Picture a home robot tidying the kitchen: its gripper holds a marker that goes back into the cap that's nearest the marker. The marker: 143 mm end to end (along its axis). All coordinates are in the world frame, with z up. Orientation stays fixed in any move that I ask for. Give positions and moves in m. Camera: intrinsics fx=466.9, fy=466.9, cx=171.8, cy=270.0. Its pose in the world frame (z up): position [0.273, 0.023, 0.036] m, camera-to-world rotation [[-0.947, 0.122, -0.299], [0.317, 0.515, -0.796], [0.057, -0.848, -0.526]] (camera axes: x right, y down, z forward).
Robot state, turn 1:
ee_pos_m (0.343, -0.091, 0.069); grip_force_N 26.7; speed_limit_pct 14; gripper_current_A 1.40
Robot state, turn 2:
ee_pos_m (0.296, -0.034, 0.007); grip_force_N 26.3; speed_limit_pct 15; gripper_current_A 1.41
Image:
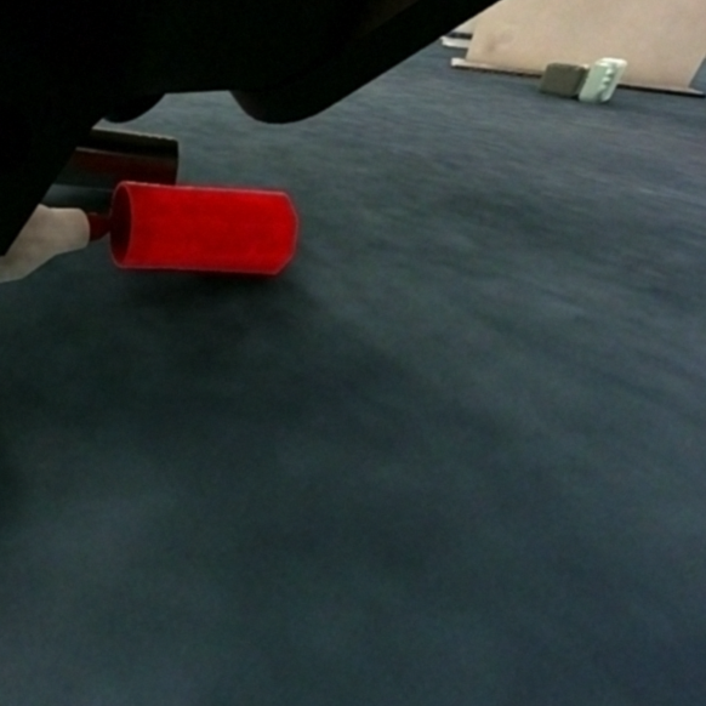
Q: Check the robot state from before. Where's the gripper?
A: (0.296, -0.034, 0.007)
